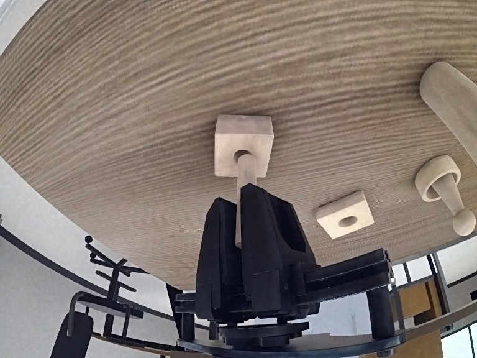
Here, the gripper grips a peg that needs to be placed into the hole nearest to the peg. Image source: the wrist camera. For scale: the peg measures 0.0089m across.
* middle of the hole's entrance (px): (242,157)
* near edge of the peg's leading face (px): (247,153)
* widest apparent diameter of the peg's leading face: 17 px
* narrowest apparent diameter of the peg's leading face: 12 px
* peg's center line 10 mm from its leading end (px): (247,174)
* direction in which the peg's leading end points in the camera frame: [0.03, -0.79, 0.61]
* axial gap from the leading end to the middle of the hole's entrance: 1.6 mm

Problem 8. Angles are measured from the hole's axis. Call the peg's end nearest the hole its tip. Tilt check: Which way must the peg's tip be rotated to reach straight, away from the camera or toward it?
The tip must be rotated 4° away from the camera.

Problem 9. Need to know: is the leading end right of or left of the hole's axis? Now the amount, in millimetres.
2.1 mm right

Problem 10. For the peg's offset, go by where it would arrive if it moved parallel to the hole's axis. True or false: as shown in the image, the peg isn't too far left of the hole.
True
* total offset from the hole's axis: 2.1 mm
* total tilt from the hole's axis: 4°
